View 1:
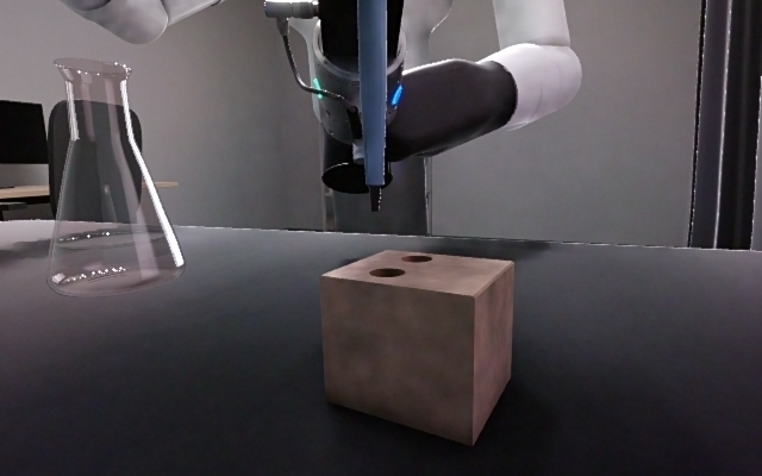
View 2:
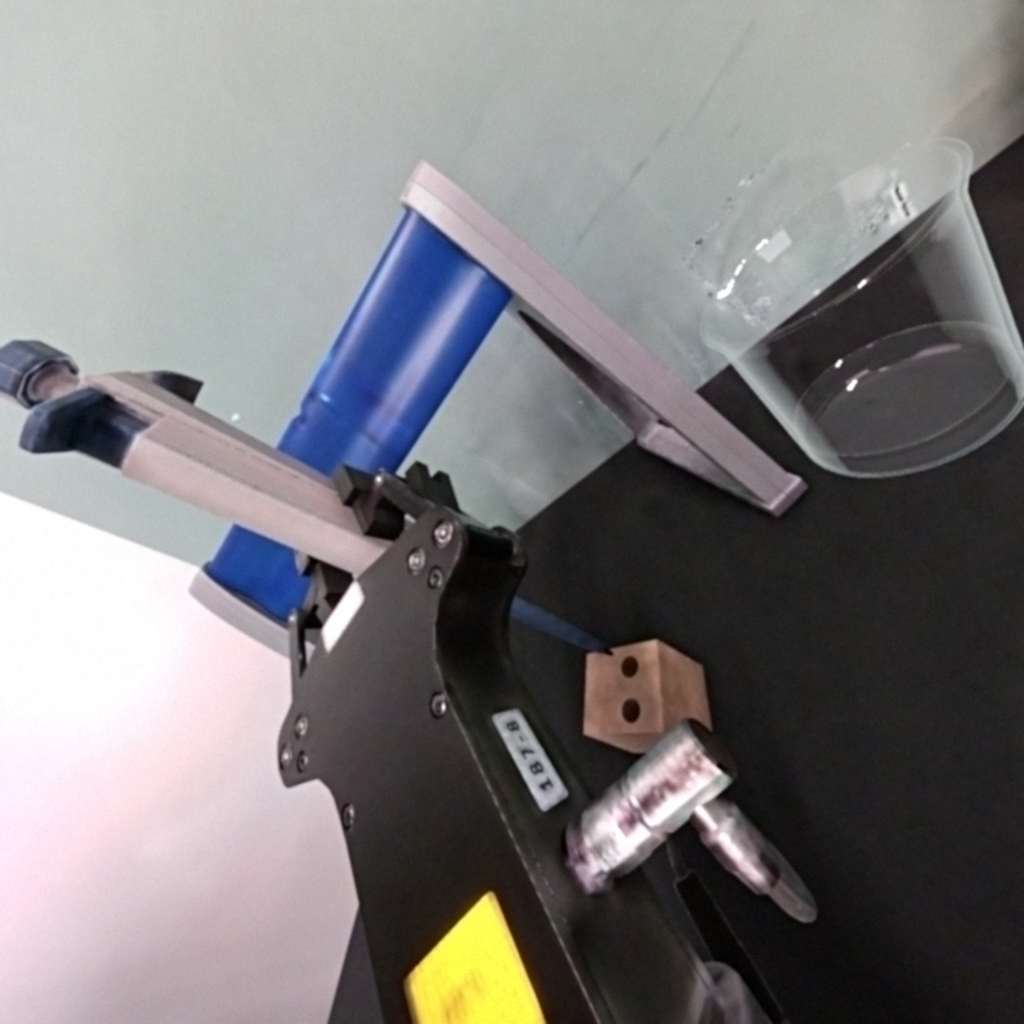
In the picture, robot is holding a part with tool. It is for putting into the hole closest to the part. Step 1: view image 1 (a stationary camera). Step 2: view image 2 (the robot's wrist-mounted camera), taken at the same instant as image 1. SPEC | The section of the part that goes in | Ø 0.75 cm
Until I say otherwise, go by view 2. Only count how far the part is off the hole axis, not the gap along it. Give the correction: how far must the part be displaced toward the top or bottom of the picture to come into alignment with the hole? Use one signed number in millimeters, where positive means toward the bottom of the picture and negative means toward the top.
+2 mm

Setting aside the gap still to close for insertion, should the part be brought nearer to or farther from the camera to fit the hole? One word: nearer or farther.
farther

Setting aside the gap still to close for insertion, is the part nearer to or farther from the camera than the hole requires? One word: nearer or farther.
nearer
